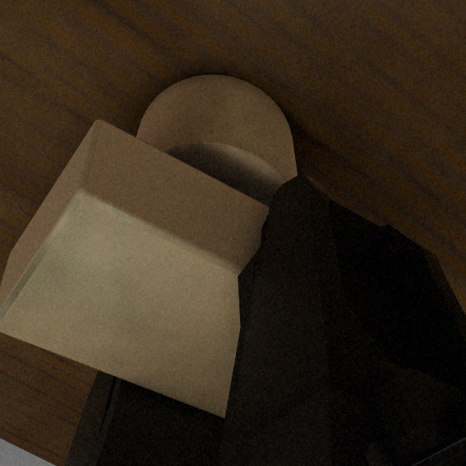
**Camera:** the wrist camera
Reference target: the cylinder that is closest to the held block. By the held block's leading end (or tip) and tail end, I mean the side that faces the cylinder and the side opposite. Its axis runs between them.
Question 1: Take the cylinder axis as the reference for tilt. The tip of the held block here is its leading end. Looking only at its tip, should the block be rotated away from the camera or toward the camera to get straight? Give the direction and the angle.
Away from the camera, 13°
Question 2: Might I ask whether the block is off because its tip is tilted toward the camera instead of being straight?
Yes
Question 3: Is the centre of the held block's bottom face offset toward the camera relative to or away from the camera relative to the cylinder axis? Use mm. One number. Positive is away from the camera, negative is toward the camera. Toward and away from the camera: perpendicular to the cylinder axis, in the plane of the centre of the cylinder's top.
4
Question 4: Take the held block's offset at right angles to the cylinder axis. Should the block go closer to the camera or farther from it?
Closer
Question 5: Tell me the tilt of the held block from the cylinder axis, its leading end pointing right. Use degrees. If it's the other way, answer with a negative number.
1
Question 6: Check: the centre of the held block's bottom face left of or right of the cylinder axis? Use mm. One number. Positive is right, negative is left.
4
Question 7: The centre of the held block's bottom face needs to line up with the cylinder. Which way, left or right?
left
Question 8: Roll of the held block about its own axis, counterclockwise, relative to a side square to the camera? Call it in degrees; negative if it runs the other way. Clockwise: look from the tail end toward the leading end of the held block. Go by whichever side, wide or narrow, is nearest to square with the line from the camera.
-32
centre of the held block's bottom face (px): (234, 278)
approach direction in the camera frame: [0.06, -0.59, 0.81]
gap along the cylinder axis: 7 mm
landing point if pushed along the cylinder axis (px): (235, 252)
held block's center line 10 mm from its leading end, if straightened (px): (233, 319)
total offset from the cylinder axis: 6 mm
